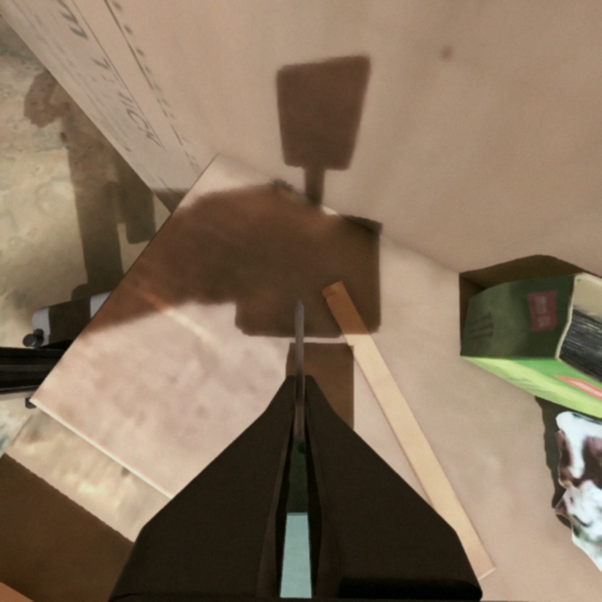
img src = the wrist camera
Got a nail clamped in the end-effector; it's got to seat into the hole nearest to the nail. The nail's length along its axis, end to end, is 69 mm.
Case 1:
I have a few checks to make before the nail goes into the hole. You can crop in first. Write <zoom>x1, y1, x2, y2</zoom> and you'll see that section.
<zoom>250, 350, 380, 480</zoom>
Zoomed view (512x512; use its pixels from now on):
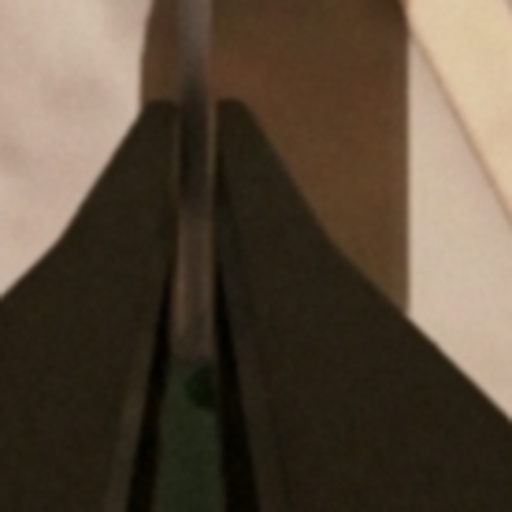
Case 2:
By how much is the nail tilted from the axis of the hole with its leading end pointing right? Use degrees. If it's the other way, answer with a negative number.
1
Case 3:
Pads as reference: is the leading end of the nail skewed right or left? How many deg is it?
1° right
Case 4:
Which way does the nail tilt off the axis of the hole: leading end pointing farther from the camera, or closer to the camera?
farther
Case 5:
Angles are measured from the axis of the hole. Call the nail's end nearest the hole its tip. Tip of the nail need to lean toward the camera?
Yes
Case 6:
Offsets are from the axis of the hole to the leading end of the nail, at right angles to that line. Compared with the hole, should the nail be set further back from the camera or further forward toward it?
Further back
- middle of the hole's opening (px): (214, 387)
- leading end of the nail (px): (193, 341)
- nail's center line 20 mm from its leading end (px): (193, 206)
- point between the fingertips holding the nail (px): (195, 143)
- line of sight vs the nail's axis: 42°
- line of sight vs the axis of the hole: 48°
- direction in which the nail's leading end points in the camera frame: [0.00, 0.94, 0.35]
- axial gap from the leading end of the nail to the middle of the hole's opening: 11 mm
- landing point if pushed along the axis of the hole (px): (191, 423)
